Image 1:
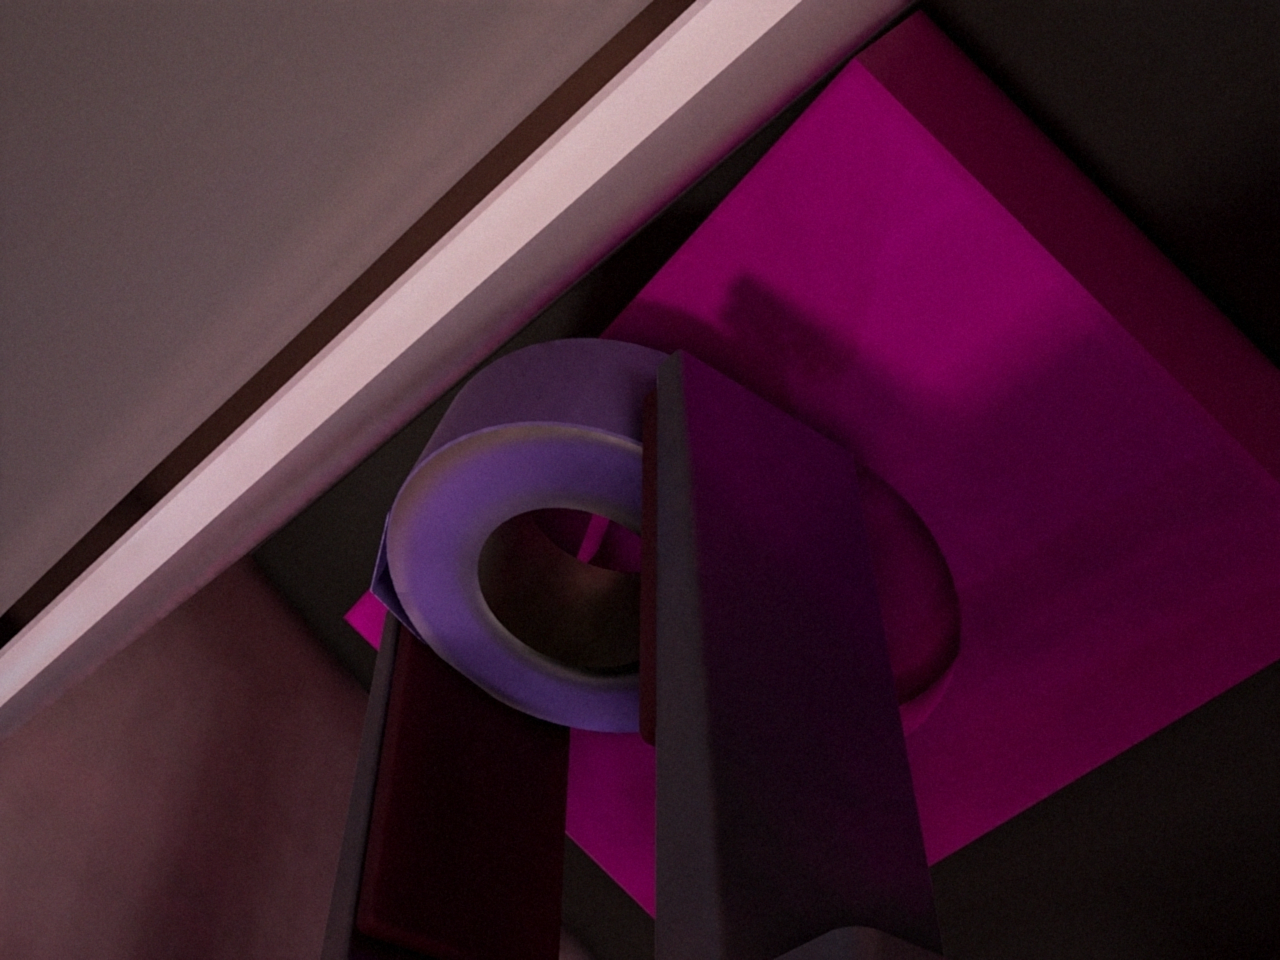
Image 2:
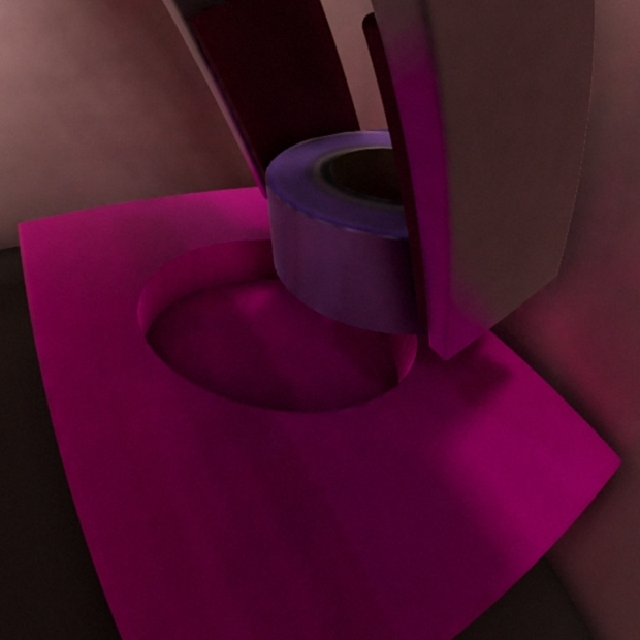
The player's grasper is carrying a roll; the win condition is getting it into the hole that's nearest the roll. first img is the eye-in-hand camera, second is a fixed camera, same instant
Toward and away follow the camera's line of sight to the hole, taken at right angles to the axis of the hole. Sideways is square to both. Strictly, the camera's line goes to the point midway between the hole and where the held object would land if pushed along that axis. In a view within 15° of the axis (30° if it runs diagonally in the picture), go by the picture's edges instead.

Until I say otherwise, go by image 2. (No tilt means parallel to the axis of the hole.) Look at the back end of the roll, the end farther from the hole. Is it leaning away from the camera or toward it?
Toward it
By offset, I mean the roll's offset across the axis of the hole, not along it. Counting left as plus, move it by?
16.7 mm
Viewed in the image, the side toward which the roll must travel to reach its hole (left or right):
Left
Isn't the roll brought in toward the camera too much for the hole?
No
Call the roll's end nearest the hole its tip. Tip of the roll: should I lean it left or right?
Left.
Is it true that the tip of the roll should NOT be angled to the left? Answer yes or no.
no
